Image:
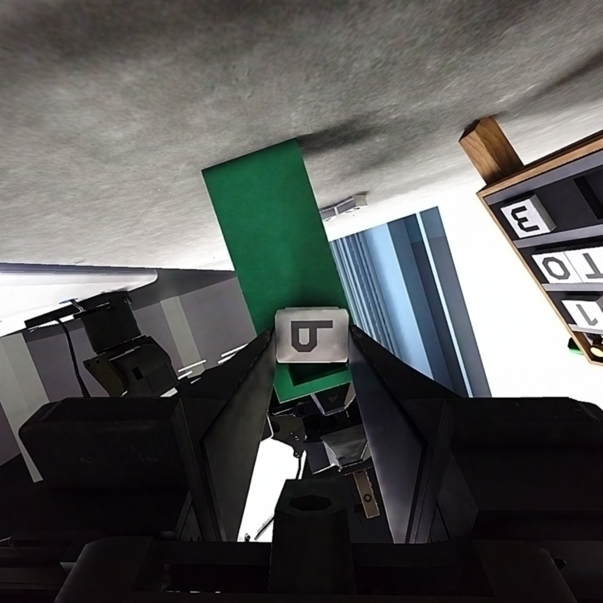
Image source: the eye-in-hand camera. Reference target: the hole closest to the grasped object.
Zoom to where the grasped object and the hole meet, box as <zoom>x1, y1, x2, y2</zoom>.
<zoom>210, 210, 400, 400</zoom>
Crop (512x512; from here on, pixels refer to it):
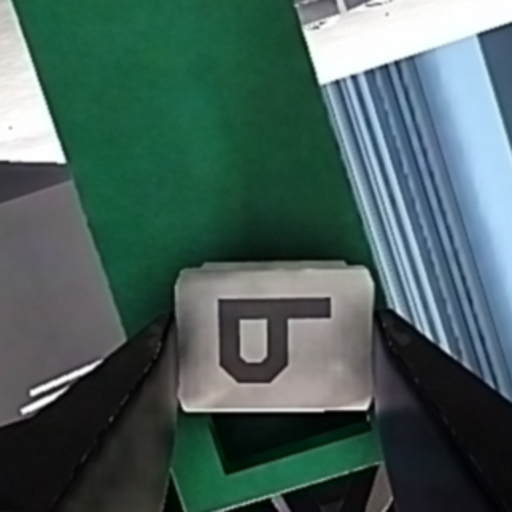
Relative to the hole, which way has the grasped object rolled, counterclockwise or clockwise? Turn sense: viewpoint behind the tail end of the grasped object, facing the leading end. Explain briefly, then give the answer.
Across its leading end, its midline runs from (204, 328) to (345, 326)
Matched to the hole, that would run from (208, 348) to (342, 306)
So it's rolled about 17° clockwise
Final answer: clockwise
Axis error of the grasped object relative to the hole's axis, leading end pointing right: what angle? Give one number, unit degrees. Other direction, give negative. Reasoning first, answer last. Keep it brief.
Leading end at (274, 327)
10 mm back along its center line: (274, 339)
If it were straight, that would be at (275, 339)
The difference has a component of 0.6 px left
At about 6.56 px/mm, that's 0.6 / 6.56 = 0.1 mm
Its tail end leans asin(0.1 / 10) = 1° that way, so its leading end points right
Final answer: 1
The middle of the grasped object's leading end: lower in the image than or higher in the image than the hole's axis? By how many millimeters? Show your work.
Leading end at (274, 327), hole at (275, 384)
Gap along the axis ≈ 3.8 mm
Pushed straight in, it lands at (274, 323)
Its miss has a component of 60.7 px up in the image
Scale that way ≈ 5.84 px/mm
Offset = 60.7 / 5.84 = 10.4 mm
Final answer: higher, 10.4 mm
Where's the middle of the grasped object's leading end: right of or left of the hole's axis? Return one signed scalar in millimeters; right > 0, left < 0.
-0.3
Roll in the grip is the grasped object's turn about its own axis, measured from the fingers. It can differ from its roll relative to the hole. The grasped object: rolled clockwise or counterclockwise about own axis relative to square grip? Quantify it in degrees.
0°
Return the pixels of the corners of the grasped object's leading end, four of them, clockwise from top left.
(203, 262), (344, 260), (345, 392), (206, 393)
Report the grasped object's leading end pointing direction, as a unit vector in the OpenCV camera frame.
[0.03, -0.09, 1.00]
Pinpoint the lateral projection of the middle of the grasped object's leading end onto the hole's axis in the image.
(276, 389)
